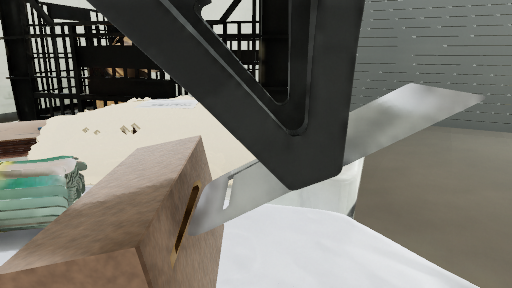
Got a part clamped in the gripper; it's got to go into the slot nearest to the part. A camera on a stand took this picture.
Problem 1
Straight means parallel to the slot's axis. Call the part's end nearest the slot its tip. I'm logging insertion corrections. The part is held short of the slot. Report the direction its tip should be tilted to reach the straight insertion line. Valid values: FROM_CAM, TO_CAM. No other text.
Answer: TO_CAM
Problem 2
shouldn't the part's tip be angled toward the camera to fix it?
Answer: yes
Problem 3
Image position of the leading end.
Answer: [195, 207]
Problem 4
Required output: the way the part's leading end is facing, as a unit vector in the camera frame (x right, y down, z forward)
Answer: [-0.89, 0.44, 0.11]
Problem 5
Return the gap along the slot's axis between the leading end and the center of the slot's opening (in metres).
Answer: 0.003
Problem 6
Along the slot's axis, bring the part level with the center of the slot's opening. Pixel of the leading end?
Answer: [187, 209]
